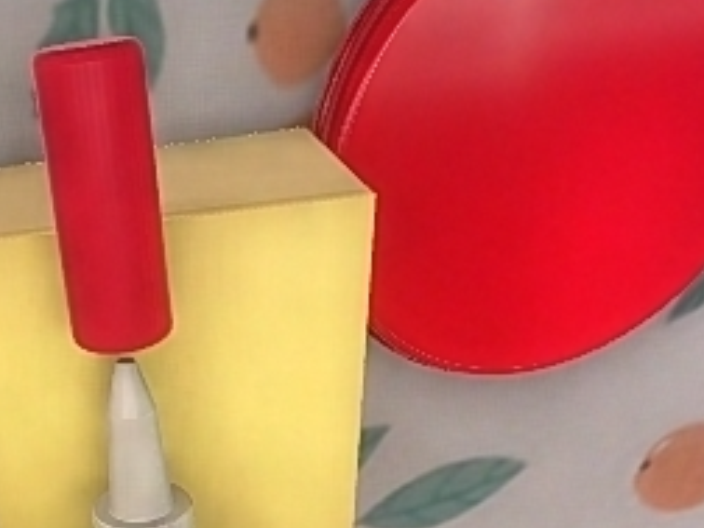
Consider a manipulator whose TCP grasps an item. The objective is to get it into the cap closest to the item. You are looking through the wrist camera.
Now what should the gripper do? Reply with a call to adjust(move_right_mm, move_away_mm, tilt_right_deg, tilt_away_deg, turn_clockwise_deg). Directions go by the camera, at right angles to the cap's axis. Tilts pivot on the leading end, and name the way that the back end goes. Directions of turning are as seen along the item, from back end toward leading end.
adjust(0.1, 1.7, 1, 1, 0)
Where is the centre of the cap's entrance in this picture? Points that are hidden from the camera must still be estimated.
(123, 337)
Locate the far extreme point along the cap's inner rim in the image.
(121, 322)
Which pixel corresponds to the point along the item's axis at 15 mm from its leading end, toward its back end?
(135, 447)
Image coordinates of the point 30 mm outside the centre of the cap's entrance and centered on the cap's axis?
(145, 502)
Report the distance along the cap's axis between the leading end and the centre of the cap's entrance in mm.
3.0 mm
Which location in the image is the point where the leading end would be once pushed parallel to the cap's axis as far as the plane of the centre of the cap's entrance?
(123, 341)
